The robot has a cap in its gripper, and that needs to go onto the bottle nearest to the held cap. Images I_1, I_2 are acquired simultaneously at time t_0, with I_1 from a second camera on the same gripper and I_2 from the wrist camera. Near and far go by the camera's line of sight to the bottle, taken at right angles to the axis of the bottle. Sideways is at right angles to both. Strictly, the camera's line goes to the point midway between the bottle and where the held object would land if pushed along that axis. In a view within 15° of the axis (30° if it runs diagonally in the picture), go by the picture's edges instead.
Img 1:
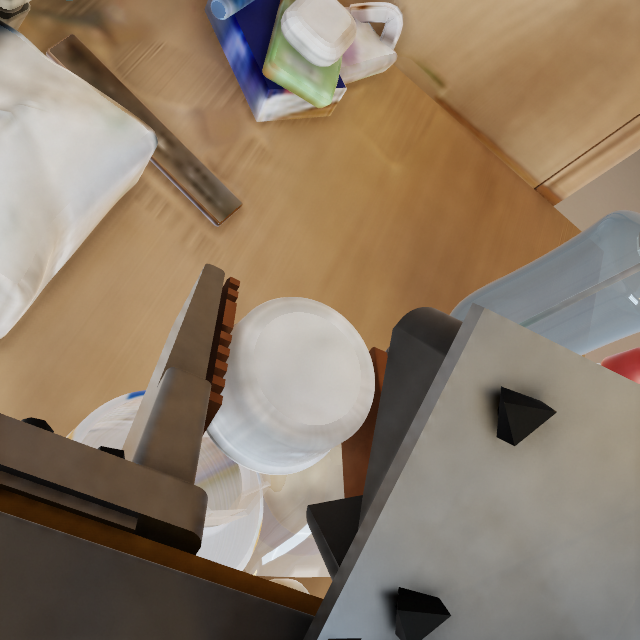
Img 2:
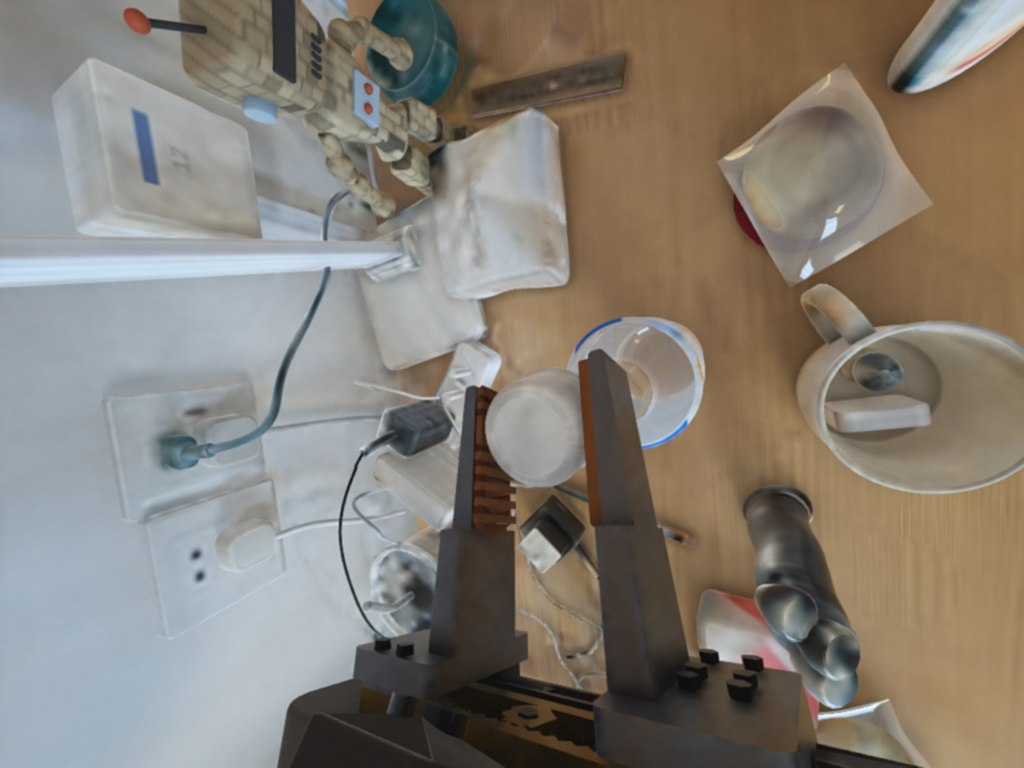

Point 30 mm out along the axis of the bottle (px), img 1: (289, 431)
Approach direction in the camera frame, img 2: [0.43, -0.13, 0.89]
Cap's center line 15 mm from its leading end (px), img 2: (532, 434)
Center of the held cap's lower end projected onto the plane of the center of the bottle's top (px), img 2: (588, 398)
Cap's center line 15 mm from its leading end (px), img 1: (304, 370)
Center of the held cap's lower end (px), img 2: (555, 419)
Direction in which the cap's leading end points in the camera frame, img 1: [-0.45, 0.38, 0.81]
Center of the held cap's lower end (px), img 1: (270, 396)
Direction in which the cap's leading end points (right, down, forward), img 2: [0.49, -0.18, 0.85]

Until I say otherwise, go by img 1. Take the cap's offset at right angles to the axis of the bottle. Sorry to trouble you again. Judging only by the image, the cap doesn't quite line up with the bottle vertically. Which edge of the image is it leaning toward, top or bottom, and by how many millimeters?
Top, 7.9 mm

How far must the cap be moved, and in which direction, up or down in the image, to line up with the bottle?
7.9 mm down
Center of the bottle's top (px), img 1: (225, 465)
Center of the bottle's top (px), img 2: (612, 398)
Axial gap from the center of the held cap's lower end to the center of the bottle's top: 36.6 mm
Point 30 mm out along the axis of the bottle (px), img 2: (592, 415)

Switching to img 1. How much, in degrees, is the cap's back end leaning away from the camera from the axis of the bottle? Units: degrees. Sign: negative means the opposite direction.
-5
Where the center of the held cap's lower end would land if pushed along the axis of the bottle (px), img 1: (194, 443)

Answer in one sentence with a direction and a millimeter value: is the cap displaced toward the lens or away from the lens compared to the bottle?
It is displaced 4.2 mm toward the lens.

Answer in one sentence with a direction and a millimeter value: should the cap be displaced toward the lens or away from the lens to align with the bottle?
It should be displaced 4.2 mm away from the lens.
